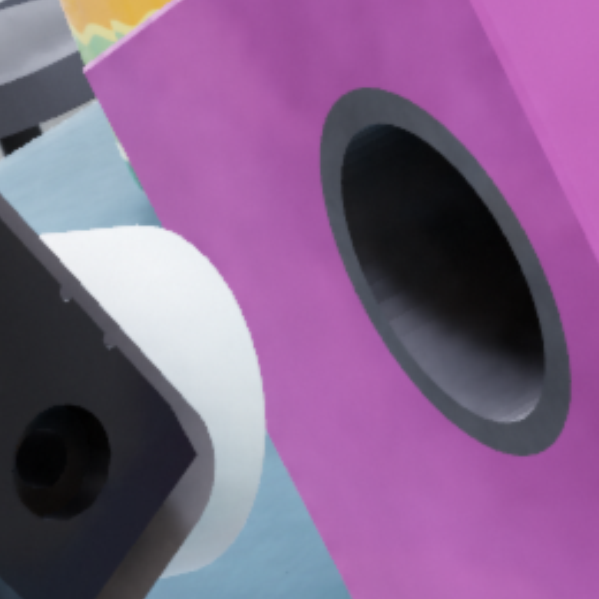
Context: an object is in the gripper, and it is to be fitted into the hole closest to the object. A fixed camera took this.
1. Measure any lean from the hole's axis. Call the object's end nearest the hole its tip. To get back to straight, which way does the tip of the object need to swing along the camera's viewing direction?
Toward the camera

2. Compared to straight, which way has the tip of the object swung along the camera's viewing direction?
Away from the camera

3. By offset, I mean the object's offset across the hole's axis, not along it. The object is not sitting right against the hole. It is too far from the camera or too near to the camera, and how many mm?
Too near to the camera, by 2.0 mm.

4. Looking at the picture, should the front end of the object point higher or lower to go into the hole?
higher

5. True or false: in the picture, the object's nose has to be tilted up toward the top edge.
True
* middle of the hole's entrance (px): (439, 275)
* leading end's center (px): (156, 399)
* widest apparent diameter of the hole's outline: 331 px
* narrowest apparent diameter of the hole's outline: 144 px
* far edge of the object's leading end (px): (63, 433)
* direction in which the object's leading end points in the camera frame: [0.70, -0.08, 0.71]
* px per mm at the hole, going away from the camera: 5.6
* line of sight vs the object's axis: 55 deg
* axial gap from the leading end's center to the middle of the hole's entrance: 25.4 mm
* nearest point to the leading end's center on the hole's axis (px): (162, 427)
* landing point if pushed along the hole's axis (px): (436, 247)
